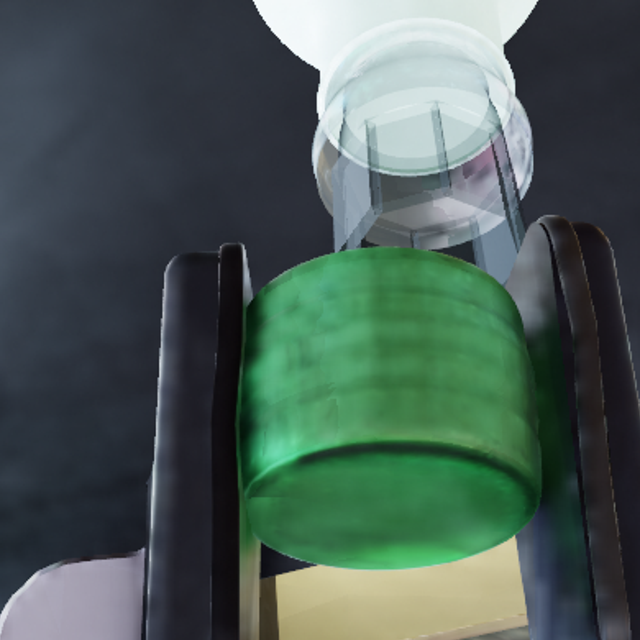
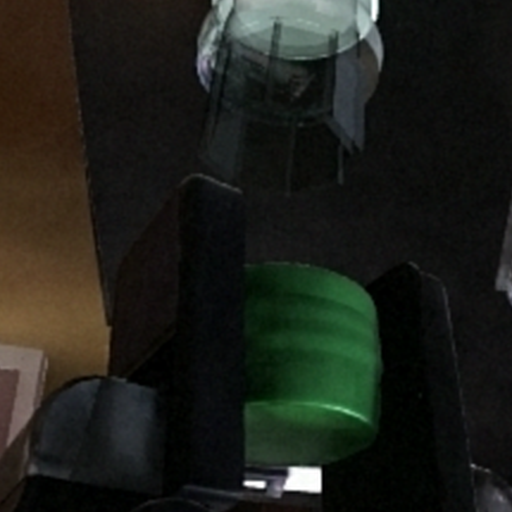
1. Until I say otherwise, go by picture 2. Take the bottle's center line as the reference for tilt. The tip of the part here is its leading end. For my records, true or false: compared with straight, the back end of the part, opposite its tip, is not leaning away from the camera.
True
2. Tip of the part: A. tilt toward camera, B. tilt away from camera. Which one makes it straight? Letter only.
A
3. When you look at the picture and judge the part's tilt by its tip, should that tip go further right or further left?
The tip should go further right.
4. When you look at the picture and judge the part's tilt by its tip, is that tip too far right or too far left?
The tip is too far left.
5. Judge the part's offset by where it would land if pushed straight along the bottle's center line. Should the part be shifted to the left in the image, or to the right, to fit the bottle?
It should be shifted to the left.
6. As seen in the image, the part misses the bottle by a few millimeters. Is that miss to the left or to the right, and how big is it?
To the right, 1.9 mm
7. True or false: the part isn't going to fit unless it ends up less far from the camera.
True
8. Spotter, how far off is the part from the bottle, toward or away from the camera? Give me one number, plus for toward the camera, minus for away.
-11.2 mm
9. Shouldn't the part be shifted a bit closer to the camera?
Yes
